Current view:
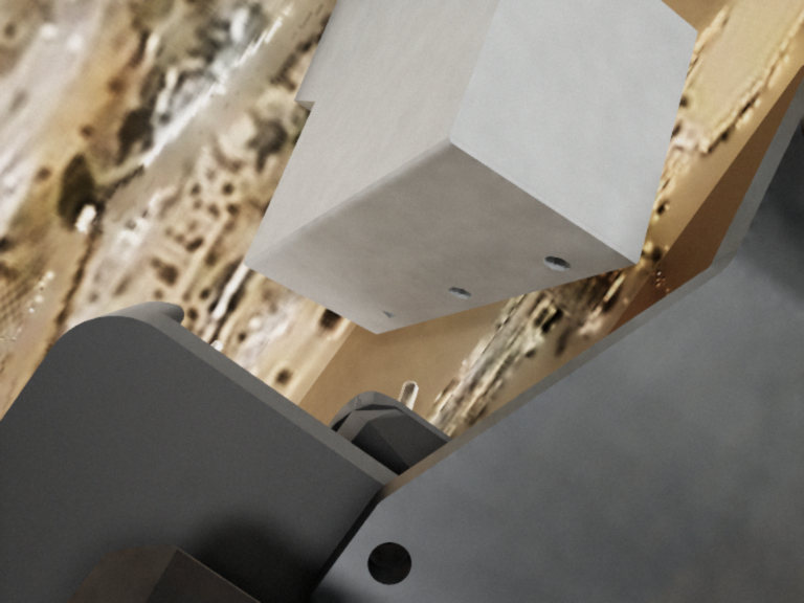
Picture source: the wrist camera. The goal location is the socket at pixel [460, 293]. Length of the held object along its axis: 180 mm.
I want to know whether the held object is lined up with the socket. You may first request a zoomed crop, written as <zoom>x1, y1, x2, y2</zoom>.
<zoom>340, 250, 500, 410</zoom>
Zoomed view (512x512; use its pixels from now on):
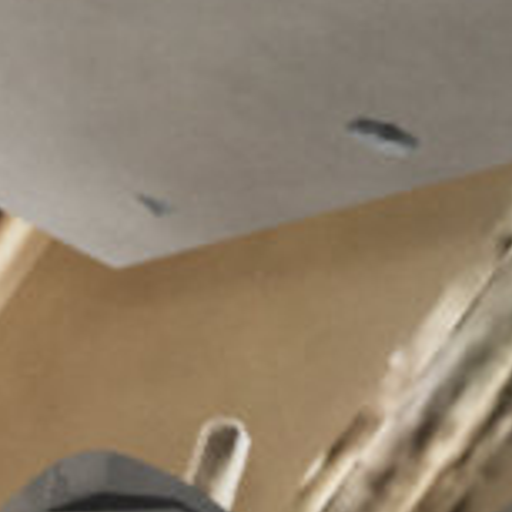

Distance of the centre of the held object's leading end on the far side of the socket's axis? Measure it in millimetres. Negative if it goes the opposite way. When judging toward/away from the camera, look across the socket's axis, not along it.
+17.1

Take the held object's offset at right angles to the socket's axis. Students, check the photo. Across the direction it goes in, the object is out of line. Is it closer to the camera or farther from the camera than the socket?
Farther

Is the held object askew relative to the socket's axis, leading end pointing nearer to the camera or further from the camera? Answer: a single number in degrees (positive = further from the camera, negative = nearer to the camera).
+6

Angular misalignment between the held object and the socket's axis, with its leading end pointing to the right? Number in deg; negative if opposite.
-1

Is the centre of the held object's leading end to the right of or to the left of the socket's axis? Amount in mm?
3.6 mm left

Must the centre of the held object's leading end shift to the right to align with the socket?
Yes
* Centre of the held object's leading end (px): (230,422)
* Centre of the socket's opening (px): (383,137)
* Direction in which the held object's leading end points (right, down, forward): [0.29, -0.85, 0.44]
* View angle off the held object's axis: 69°
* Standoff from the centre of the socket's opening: 17.4 mm
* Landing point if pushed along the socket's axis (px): (305,204)
